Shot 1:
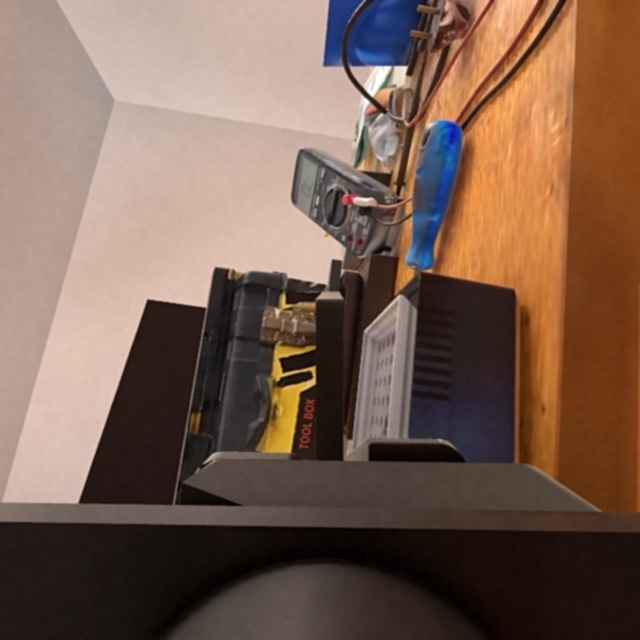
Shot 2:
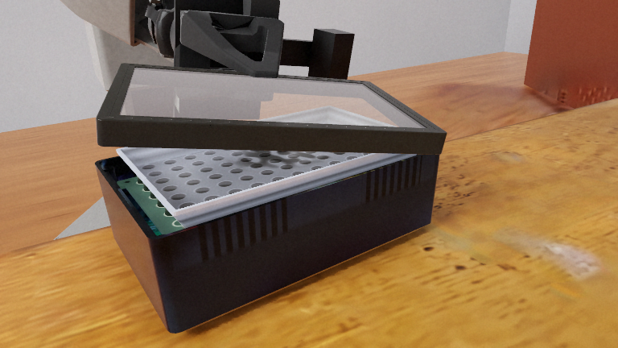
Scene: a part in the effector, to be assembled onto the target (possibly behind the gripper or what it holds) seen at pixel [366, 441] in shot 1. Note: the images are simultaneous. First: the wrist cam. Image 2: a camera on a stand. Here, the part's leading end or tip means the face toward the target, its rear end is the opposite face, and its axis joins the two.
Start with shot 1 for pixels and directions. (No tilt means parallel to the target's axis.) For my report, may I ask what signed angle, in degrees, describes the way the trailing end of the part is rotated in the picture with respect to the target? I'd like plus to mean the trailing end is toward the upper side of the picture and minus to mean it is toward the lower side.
-7°
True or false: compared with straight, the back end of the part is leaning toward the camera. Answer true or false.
false
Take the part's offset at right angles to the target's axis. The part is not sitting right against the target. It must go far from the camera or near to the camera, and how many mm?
Far from the camera, by 3.6 mm.
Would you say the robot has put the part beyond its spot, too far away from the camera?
No
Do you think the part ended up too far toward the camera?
Yes
